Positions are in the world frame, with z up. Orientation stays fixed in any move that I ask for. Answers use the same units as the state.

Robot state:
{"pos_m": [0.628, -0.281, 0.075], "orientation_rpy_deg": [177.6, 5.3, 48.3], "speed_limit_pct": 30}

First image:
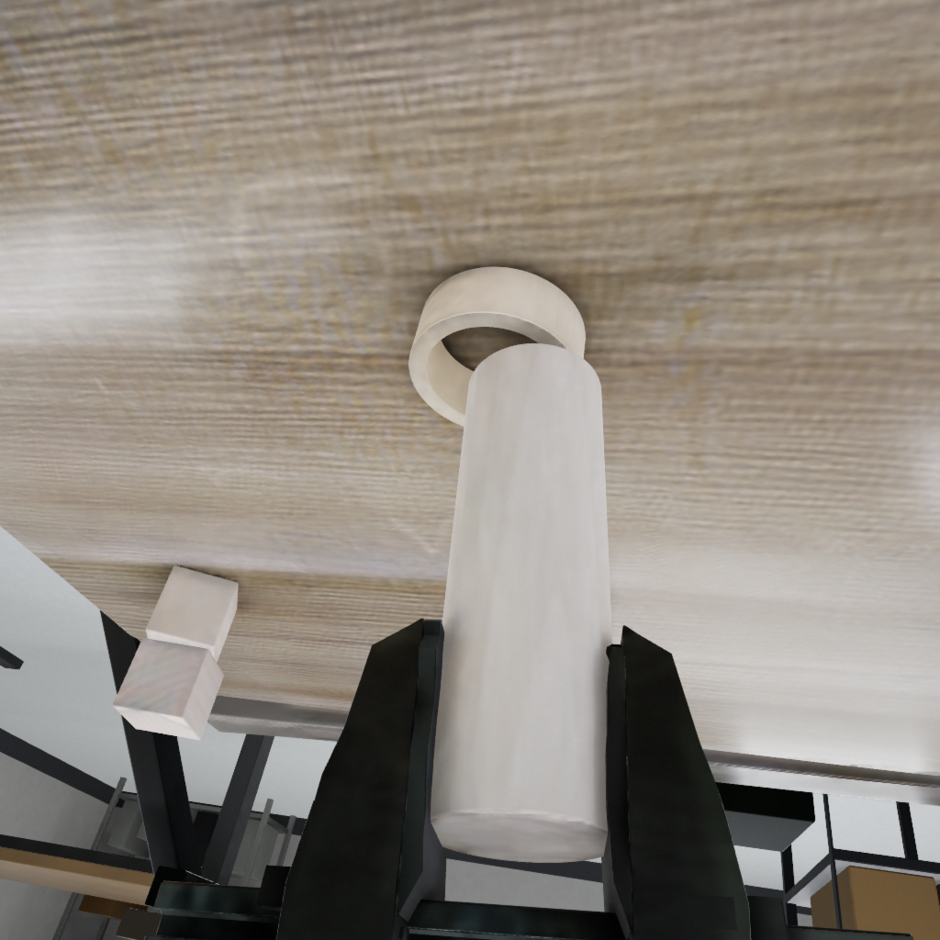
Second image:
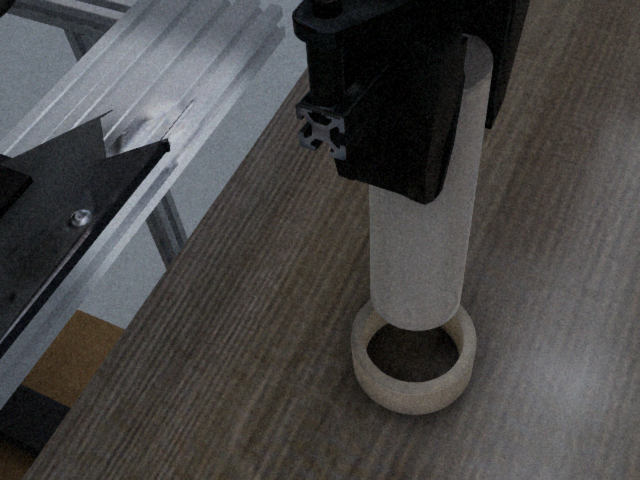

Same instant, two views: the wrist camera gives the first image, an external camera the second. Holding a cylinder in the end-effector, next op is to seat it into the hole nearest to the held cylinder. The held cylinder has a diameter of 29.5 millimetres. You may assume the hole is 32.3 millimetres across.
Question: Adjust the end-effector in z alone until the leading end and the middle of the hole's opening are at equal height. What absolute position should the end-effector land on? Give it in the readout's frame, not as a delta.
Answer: [0.628, -0.281, 0.068]

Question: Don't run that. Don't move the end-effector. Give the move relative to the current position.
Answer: [0.000, 0.000, 0.000]
